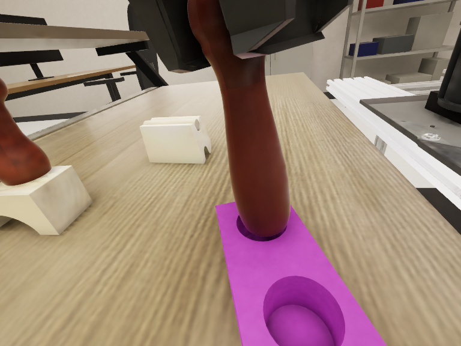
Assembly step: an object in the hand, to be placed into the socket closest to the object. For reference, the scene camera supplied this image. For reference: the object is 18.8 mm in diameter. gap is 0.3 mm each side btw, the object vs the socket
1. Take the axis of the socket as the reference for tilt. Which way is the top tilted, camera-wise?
Toward the camera.

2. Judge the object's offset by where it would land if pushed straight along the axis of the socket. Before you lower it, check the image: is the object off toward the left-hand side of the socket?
No

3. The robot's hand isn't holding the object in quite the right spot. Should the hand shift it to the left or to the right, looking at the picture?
It should shift it to the left.

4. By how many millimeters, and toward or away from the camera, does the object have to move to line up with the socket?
1.5 mm away from the camera.
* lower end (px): [265, 220]
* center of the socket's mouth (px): [261, 221]
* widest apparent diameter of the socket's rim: 51 px
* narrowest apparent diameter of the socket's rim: 37 px
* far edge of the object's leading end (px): [265, 204]
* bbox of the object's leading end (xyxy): [243, 204, 289, 238]
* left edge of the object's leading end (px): [243, 221]
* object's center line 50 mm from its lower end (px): [241, 78]
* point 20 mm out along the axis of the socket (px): [259, 177]
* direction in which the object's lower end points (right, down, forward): [0.21, 0.83, 0.52]
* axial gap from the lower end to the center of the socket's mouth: 2.0 mm
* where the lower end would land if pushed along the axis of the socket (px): [266, 223]
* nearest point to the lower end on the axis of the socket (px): [261, 217]
